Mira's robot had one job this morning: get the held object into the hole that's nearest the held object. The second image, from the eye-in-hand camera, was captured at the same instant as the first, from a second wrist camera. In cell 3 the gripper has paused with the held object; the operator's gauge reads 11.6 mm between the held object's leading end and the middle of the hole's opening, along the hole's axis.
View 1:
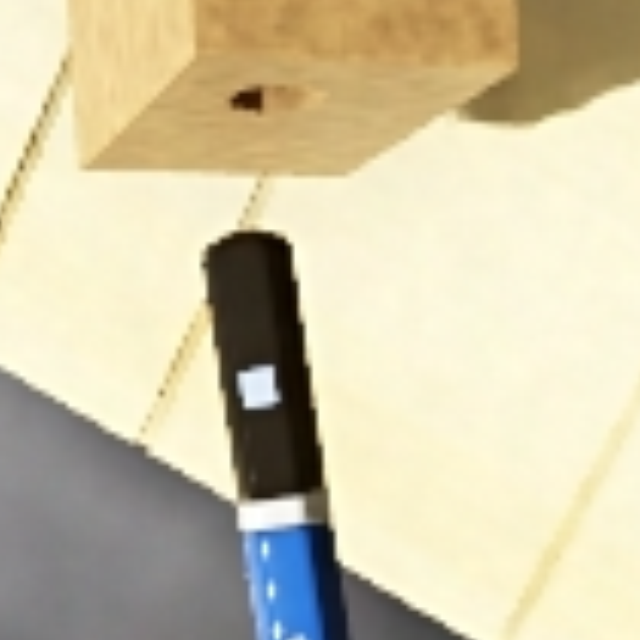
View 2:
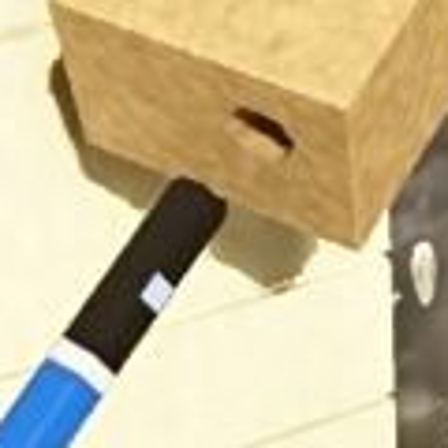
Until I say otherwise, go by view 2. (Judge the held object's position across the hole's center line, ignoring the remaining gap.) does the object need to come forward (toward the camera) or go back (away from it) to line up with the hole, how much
back, 3.4 mm
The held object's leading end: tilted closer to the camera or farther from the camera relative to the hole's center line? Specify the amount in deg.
7 degrees closer
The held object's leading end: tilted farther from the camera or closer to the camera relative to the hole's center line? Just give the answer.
closer
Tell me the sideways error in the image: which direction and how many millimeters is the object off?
Left, 1.7 mm
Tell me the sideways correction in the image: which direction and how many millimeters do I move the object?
Right, 1.7 mm
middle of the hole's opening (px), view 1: (276, 99)
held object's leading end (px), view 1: (243, 231)
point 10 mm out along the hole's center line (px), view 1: (284, 213)
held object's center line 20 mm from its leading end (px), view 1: (277, 461)
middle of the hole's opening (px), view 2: (260, 134)
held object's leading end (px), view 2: (203, 189)
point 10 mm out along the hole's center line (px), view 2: (216, 199)
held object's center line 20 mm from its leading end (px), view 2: (101, 336)
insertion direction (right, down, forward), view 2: [0.54, -0.73, 0.43]
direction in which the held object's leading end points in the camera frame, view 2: [0.56, -0.77, 0.31]
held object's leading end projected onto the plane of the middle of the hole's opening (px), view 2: (255, 113)
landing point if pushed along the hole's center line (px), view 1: (234, 98)
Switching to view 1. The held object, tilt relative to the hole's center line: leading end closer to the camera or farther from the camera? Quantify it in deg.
5 degrees closer
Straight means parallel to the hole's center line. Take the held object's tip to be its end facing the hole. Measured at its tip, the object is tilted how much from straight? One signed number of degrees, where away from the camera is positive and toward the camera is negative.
-5°
